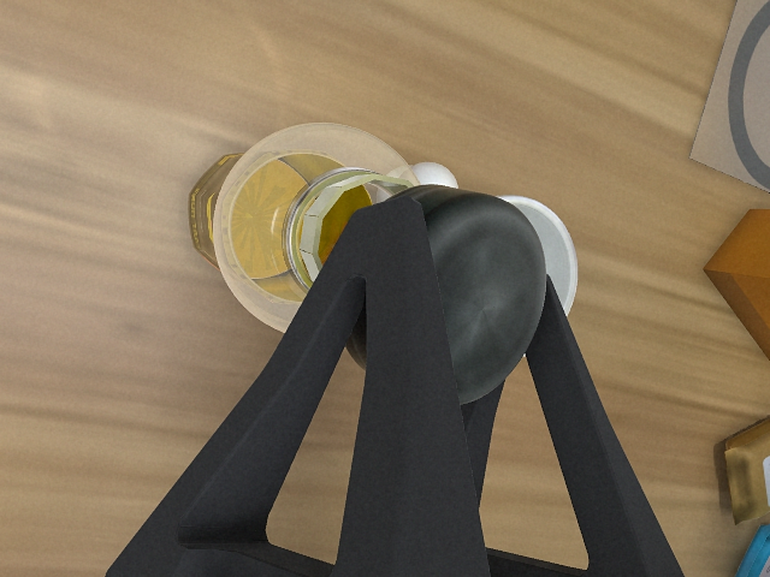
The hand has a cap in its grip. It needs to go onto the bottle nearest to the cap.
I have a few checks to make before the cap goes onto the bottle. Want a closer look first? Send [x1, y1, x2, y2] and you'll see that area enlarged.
[170, 130, 570, 530]
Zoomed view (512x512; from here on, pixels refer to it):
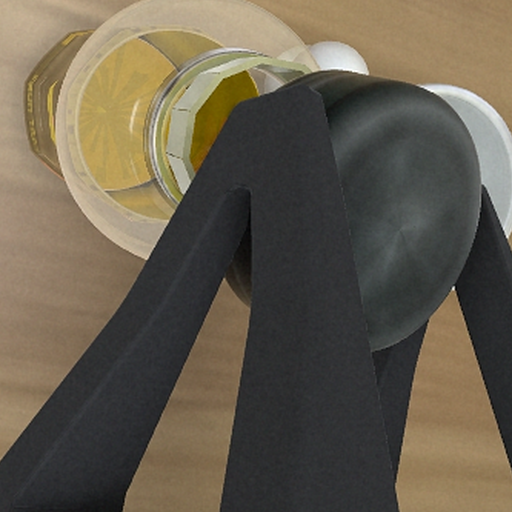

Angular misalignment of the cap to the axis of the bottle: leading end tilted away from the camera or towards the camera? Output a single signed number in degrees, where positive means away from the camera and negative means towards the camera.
-18.1

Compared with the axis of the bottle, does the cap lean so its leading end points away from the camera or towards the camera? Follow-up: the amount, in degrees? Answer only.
18.1° towards

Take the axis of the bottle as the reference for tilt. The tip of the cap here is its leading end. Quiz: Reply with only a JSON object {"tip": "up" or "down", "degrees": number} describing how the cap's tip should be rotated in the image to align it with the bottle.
{"tip": "down", "degrees": 2.2}

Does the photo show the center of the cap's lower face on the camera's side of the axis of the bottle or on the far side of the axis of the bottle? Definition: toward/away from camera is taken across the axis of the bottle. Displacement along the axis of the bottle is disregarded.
Camera's side

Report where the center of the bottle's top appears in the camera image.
(269, 147)

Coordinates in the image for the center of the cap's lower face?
(319, 199)

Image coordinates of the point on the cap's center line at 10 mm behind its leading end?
(361, 214)

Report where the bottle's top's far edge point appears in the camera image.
(346, 169)

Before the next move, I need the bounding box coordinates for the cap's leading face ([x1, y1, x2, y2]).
[210, 69, 409, 320]

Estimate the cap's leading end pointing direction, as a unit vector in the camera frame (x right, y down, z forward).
[-0.60, -0.24, 0.76]

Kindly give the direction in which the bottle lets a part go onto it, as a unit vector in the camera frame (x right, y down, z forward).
[-0.35, -0.14, 0.93]

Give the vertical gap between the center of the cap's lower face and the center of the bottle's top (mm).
32

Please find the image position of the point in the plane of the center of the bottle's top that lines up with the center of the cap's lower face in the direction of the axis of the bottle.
(255, 177)
